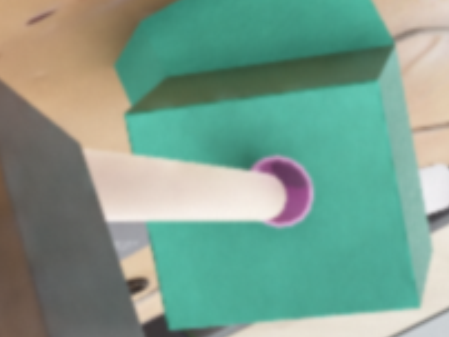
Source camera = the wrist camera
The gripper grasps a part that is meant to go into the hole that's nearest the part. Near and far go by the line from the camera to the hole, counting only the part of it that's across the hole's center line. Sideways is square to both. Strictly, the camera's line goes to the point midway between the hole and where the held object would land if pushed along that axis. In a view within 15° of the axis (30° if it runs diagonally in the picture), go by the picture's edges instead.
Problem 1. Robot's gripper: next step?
Swing the part's back end 11.2° right and 13.7° away from the camera, pivoting on its leading end. Shift the part 2.3 mm right and 1.5 mm towards the camera. Then guide it straight in.
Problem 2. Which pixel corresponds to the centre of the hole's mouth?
[278, 191]
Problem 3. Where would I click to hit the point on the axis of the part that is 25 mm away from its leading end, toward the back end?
[235, 197]
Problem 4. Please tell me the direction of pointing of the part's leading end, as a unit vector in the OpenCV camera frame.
[0.30, 0.15, 0.94]
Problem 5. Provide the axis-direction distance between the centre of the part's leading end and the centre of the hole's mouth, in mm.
3.8
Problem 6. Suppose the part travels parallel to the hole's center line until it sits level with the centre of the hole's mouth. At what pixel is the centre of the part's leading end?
[266, 191]
